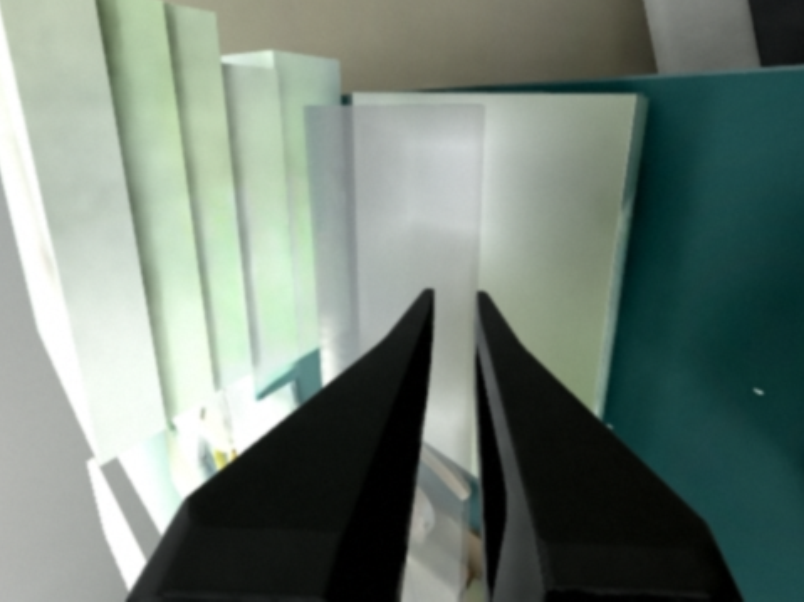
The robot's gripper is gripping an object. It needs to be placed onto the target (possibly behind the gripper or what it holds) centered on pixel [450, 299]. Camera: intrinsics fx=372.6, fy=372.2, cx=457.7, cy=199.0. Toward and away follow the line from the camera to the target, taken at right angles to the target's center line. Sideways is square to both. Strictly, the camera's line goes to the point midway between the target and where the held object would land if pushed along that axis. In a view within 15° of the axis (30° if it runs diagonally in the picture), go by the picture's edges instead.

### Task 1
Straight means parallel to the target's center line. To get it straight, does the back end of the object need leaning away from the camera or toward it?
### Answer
Toward the camera
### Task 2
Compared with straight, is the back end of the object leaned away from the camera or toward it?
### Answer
Away from the camera
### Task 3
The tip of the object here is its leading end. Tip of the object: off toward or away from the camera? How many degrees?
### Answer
Toward, 15°
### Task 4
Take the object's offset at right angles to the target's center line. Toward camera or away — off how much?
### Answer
14.4 mm away from the camera.
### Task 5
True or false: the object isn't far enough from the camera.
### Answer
False
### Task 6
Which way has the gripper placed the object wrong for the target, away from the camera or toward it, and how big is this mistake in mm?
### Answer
Away from the camera, 14.4 mm.
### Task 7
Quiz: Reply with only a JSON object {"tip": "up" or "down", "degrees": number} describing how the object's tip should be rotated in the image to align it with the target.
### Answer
{"tip": "up", "degrees": 13}
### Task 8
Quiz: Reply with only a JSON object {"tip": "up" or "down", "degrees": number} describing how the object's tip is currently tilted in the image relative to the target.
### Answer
{"tip": "down", "degrees": 13}
